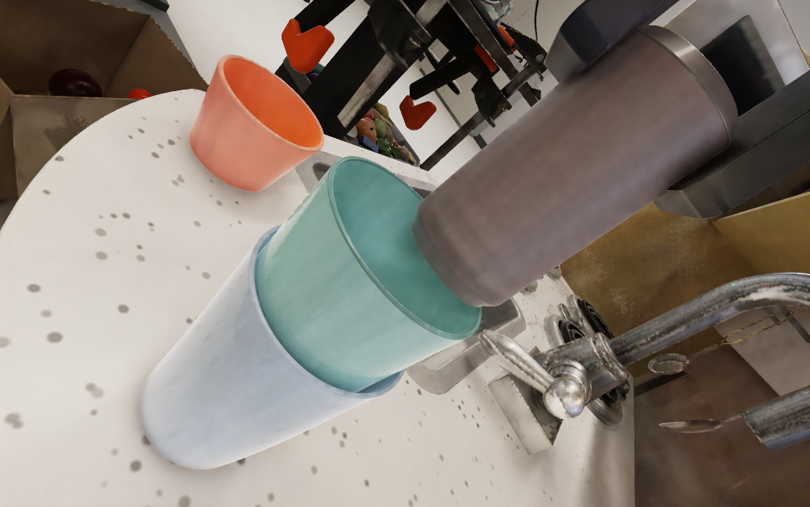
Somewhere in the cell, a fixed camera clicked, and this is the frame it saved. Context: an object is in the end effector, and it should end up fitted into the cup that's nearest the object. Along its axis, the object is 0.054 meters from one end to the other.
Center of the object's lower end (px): (448, 261)
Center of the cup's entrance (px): (412, 241)
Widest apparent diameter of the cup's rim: 210 px
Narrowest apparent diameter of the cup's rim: 82 px
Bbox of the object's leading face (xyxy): [409, 217, 483, 309]
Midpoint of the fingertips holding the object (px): (612, 135)
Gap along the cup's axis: 3.6 mm
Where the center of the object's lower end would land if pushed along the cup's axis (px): (435, 270)

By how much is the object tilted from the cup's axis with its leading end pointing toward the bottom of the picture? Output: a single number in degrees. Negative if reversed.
+1

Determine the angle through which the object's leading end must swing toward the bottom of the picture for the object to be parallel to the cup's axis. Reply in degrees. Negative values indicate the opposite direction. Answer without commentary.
-1

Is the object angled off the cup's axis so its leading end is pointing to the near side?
Yes

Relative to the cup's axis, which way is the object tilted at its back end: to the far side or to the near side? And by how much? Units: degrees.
4° to the far side
